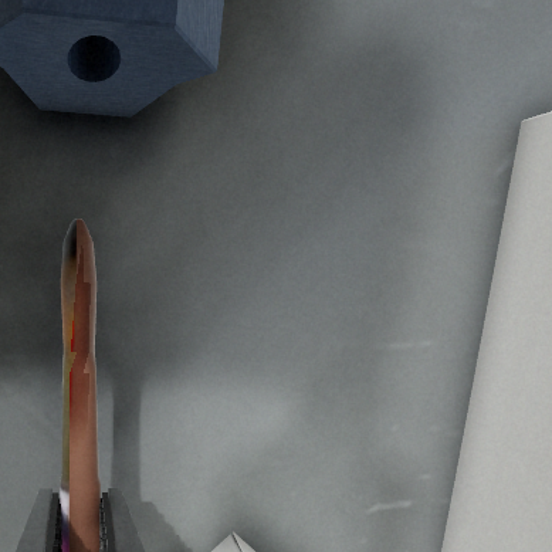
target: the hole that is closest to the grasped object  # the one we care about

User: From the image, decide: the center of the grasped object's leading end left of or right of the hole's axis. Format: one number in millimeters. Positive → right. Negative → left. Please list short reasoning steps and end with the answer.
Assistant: Leading end at (77, 222), hole at (93, 61)
Gap along the axis ≈ 34.1 mm
Pushed straight in, it lands at (79, 57)
Its miss has a component of 14.7 px left
Scale that way ≈ 4.21 px/mm
Offset = 14.7 / 4.21 = 3.5 mm
Answer: -3.5

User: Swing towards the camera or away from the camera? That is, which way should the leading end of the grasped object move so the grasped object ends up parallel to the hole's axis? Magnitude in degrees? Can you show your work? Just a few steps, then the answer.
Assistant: Leading end at (77, 222)
50 mm back along its center line: (79, 412)
If it were straight, that would be at (76, 410)
The difference has a component of 2.6 px towards the camera
At about 0.84 px/mm, that's 2.6 / 0.84 = 3.1 mm
Its back end leans asin(3.1 / 50) = 4° that way, so its leading end points away from the camera
Answer: 4 degrees towards

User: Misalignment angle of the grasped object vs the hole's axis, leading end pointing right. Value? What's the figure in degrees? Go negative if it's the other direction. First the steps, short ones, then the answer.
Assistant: Leading end at (77, 222)
50 mm back along its center line: (79, 412)
If it were straight, that would be at (76, 410)
The difference has a component of 3.4 px right
At about 3.31 px/mm, that's 3.4 / 3.31 = 1.0 mm
Its back end leans asin(1.0 / 50) = 1° that way, so its leading end points left
Answer: -1
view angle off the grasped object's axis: 84 degrees
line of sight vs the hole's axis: 76 degrees
